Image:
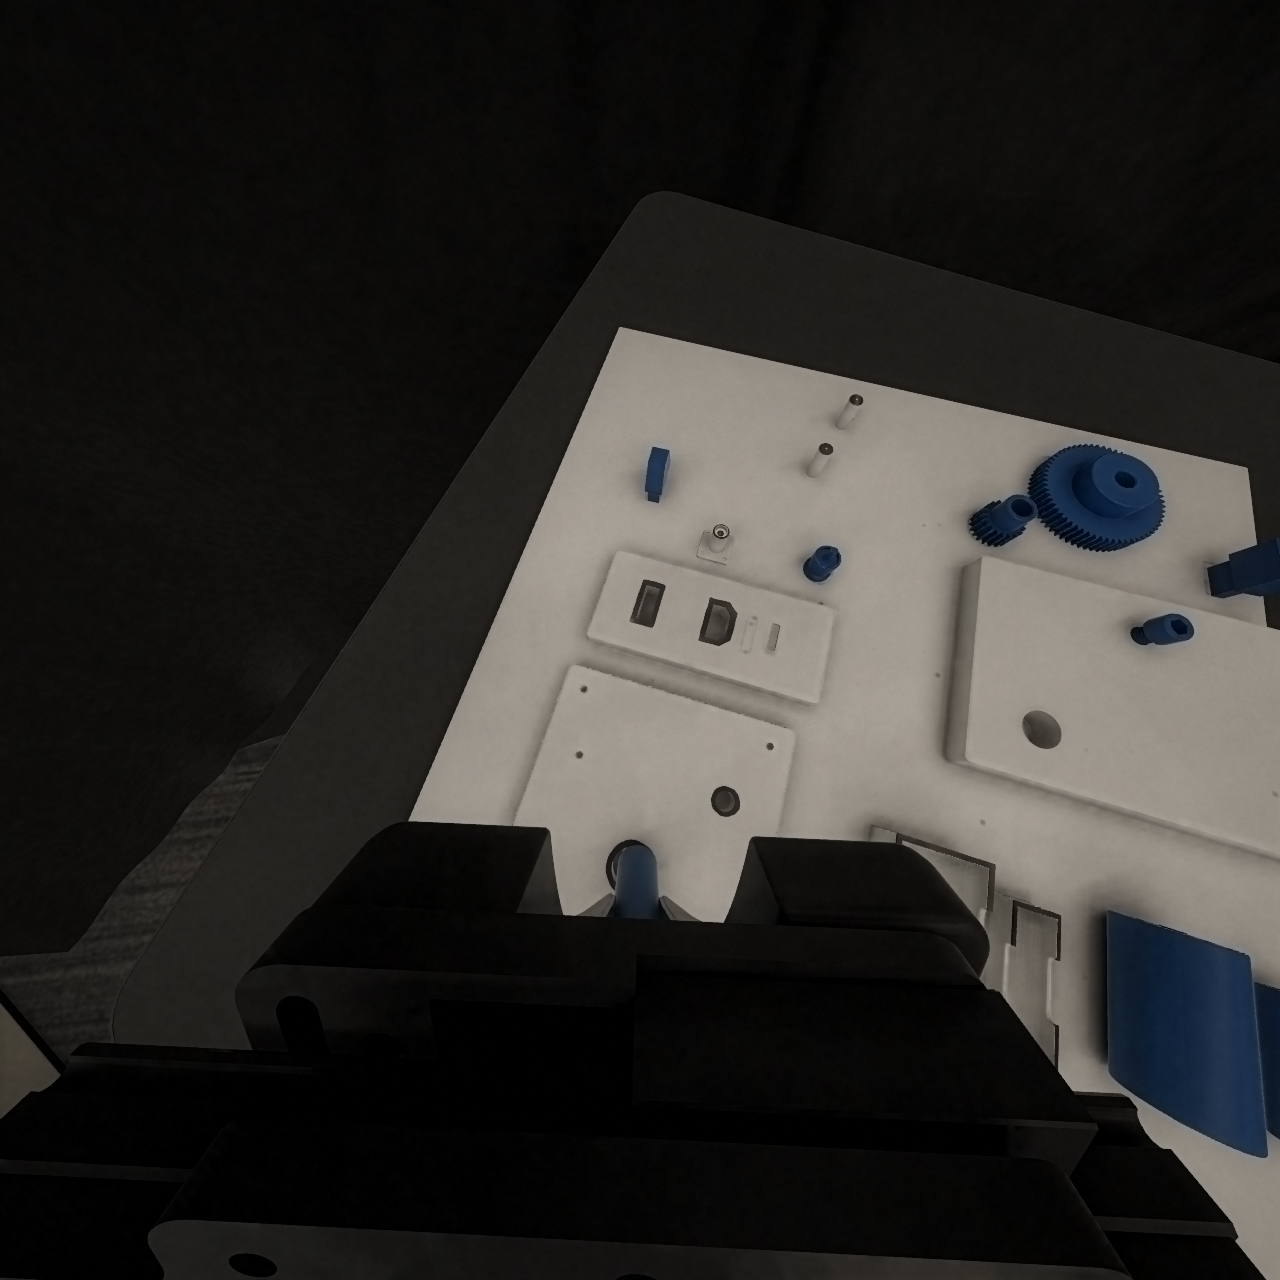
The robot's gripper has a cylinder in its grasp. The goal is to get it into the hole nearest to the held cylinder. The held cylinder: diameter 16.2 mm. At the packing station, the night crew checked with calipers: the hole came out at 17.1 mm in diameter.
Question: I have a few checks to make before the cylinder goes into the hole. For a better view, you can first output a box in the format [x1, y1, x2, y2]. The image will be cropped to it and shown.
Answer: [570, 830, 690, 950]
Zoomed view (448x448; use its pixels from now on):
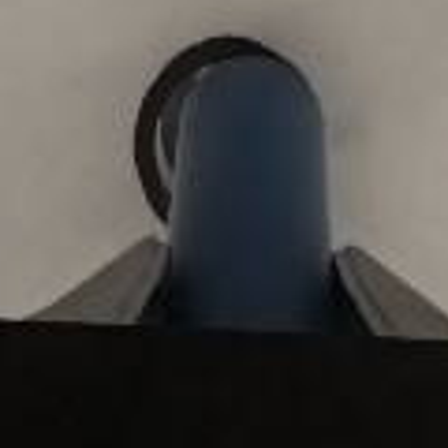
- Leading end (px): (252, 127)
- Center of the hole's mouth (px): (230, 144)
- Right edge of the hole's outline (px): (305, 144)
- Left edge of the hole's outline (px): (154, 144)

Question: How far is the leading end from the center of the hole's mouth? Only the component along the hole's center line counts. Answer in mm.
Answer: Can't tell exactly when looking along the axis: about 0 to 13 mm. A look from the side would help.
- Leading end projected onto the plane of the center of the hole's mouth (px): (252, 116)

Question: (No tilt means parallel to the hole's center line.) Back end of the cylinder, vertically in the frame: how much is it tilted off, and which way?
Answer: 15.0°, down

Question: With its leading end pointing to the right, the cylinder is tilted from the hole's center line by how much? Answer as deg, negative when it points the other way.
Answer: 0.0

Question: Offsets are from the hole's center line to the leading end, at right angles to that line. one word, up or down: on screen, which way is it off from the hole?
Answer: up

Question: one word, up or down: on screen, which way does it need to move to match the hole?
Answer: down
